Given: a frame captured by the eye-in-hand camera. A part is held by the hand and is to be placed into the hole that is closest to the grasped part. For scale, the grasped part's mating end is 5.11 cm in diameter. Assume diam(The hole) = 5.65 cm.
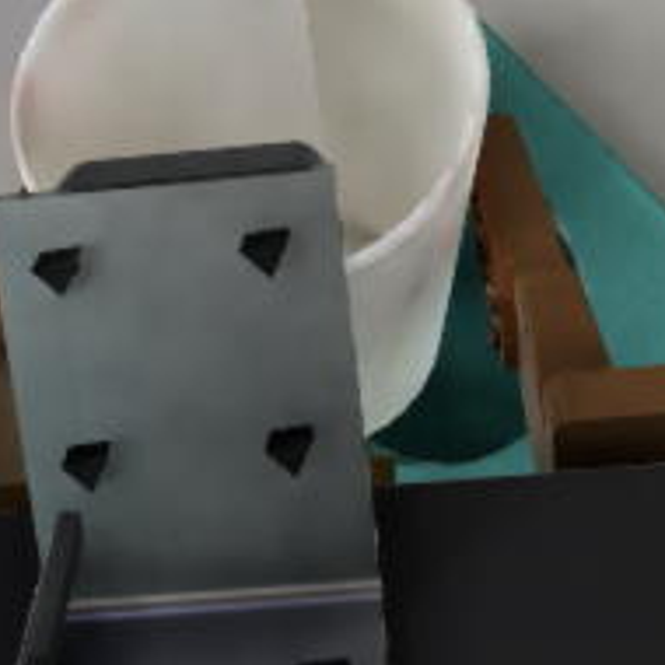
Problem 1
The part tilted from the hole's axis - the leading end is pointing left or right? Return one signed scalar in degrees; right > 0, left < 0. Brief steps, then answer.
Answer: Leading end at (311, 325)
50 mm back along its center line: (272, 178)
If it were straight, that would be at (241, 298)
The difference has a component of 26.1 px right
At about 7.02 px/mm, that's 26.1 / 7.02 = 3.7 mm
Its tail end leans asin(3.7 / 50) = 4° that way, so its leading end points left
=> -4

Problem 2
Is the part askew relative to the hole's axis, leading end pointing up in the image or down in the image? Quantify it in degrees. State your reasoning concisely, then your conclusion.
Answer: Leading end at (311, 325)
50 mm back along its center line: (272, 178)
If it were straight, that would be at (241, 298)
The difference has a component of 121.6 px up in the image
At about 7.21 px/mm, that's 121.6 / 7.21 = 16.9 mm
Its tail end leans asin(16.9 / 50) = 20° that way, so its leading end points down in the image
=> 20 deg down

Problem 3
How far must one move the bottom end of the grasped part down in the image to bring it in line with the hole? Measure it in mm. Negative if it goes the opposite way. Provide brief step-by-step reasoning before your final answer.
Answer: Leading end at (311, 325), hole at (422, 299)
Gap along the axis ≈ 9.5 mm
Pushed straight in, it lands at (321, 328)
Its miss has a component of 27.3 px down in the image
Scale that way ≈ 5.75 px/mm
Offset = 27.3 / 5.75 = 4.7 mm
=> -4.7

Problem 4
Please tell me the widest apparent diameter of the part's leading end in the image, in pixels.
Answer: 257

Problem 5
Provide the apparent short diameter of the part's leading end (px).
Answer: 237

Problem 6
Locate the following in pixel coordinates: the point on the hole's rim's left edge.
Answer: (265, 303)

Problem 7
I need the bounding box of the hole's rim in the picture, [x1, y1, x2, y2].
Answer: [266, 142, 587, 467]

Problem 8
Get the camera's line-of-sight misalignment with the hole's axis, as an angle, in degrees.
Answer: 8

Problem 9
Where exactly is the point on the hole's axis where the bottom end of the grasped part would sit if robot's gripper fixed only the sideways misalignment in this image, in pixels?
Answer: (415, 294)
